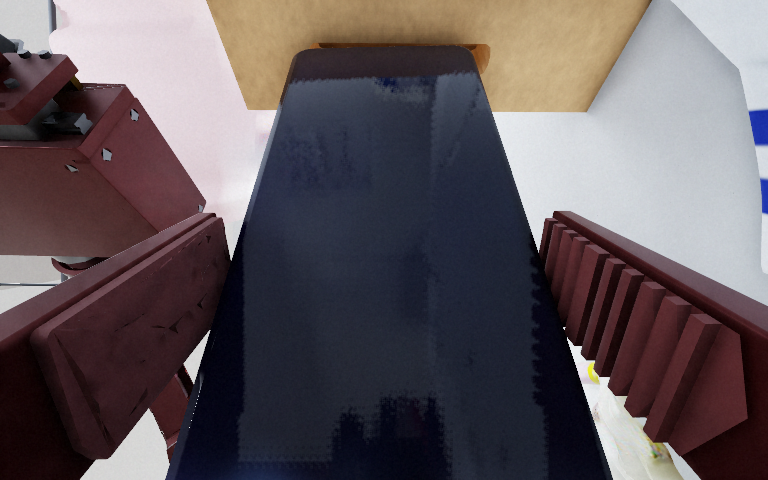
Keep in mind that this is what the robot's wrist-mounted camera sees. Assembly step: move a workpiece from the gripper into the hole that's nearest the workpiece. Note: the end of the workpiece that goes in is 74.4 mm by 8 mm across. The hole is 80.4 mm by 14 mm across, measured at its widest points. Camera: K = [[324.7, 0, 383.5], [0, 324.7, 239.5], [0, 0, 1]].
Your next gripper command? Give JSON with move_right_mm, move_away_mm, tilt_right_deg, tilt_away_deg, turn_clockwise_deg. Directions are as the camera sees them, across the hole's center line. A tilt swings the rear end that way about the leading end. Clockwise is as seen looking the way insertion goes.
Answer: {"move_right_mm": 7.4, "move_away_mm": 5.5, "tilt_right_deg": -1, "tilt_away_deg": 0, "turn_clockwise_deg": 1}
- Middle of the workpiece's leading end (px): [382, 53]
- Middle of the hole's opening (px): [399, 59]
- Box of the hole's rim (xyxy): [309, 42, 490, 75]
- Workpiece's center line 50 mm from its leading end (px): [383, 126]
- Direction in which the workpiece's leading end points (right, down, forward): [-0.01, -0.82, 0.57]
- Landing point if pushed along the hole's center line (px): [382, 47]
